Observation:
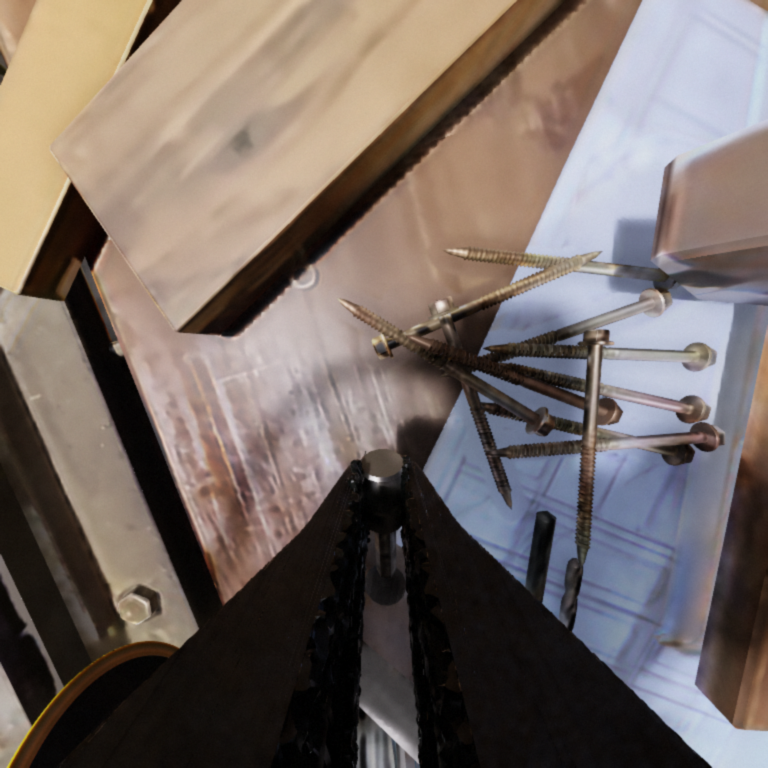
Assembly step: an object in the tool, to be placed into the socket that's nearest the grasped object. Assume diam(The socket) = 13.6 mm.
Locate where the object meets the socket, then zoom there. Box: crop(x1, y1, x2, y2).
crop(300, 480, 470, 650)
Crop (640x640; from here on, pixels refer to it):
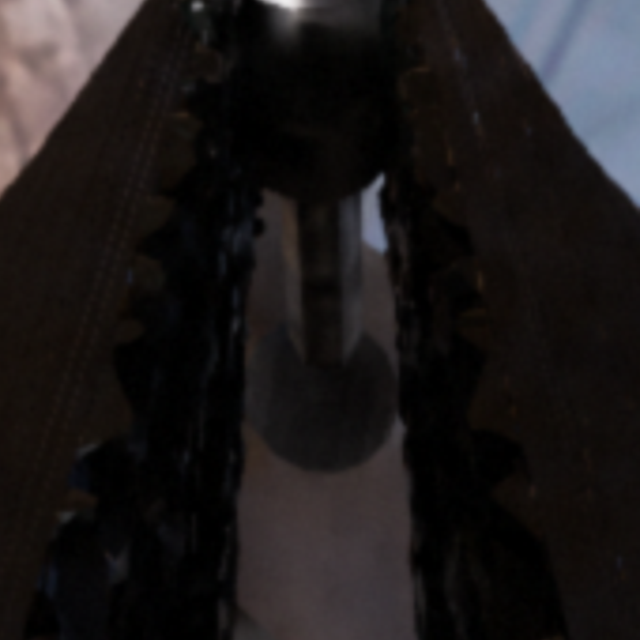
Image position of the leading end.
(326, 340)
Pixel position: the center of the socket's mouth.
(321, 389)
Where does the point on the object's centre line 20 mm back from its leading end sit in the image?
(320, 189)
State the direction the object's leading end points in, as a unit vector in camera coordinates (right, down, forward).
[0.03, 0.87, 0.48]
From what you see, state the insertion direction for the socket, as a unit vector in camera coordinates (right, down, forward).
[-0.10, 0.87, 0.49]
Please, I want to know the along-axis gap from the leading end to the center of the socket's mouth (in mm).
2
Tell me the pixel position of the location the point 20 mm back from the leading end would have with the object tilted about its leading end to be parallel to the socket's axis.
(352, 192)
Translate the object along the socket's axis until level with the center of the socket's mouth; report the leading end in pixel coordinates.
(324, 351)
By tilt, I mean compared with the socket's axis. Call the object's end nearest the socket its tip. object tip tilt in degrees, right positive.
7.3
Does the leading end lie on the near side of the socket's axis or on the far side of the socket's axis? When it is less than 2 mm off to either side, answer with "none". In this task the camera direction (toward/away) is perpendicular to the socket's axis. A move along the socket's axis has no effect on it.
Far side
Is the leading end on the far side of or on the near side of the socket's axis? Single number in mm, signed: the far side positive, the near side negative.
3
